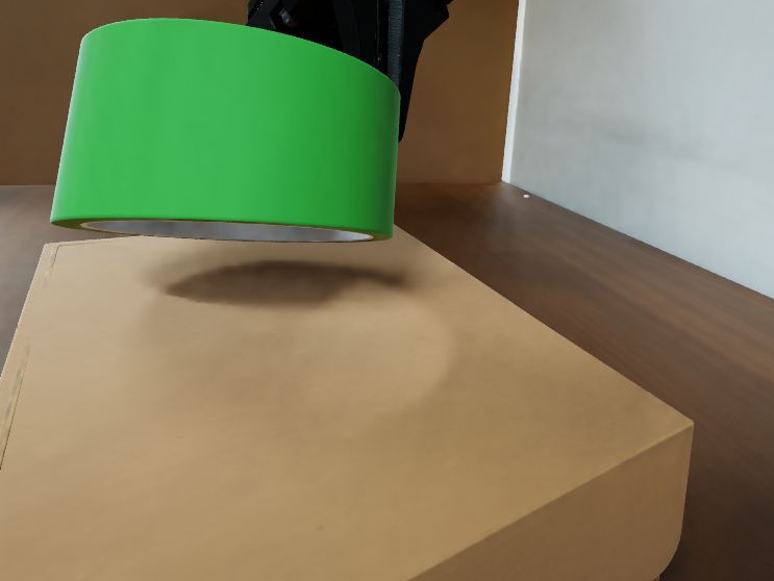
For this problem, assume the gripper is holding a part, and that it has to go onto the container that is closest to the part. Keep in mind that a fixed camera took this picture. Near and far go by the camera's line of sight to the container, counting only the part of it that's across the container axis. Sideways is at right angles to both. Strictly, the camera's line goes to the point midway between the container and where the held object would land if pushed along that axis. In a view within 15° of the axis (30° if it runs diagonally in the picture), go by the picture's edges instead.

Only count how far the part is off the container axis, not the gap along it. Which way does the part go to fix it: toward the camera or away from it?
Toward the camera, 12.9 mm.
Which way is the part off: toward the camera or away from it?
Away from the camera, 12.9 mm.
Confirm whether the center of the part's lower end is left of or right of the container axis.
Left
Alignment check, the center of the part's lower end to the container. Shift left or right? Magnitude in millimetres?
Right, 18.2 mm
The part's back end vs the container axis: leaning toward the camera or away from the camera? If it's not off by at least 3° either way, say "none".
Away
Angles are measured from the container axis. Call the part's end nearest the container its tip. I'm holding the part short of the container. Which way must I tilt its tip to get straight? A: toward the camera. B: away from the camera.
B
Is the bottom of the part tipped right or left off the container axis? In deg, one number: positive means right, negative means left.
-4
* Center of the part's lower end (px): (242, 233)
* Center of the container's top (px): (305, 314)
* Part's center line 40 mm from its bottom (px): (255, 110)
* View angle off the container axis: 65°
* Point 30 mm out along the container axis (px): (309, 222)
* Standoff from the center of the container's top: 22.7 mm
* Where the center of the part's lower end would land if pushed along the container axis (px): (241, 301)
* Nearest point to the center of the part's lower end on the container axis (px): (308, 245)
